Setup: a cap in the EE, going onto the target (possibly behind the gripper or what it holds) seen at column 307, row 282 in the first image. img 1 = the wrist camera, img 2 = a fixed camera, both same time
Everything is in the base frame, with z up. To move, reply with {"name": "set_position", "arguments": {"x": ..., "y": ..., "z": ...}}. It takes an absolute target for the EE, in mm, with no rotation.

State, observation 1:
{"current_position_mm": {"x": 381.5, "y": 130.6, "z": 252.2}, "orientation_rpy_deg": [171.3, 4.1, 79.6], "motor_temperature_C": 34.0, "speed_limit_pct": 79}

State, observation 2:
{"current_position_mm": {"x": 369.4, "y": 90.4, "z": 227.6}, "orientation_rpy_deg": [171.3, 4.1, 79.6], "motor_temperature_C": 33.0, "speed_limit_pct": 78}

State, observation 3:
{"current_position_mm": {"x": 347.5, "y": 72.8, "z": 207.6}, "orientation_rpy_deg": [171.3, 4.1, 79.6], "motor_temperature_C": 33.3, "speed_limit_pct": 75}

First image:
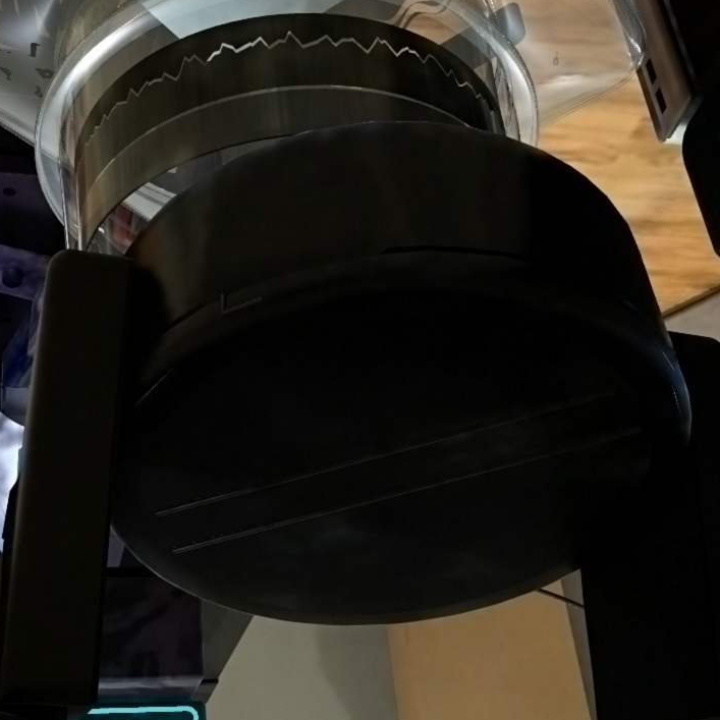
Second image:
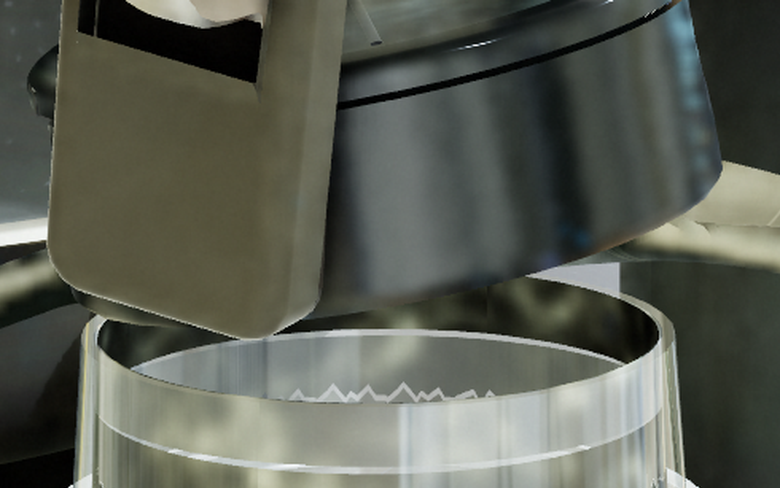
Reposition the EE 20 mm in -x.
{"name": "set_position", "arguments": {"x": 327.5, "y": 72.8, "z": 207.6}}

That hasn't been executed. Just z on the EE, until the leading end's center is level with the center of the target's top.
{"name": "set_position", "arguments": {"x": 347.5, "y": 72.8, "z": 200.7}}

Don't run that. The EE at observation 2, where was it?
{"x": 369.4, "y": 90.4, "z": 227.6}
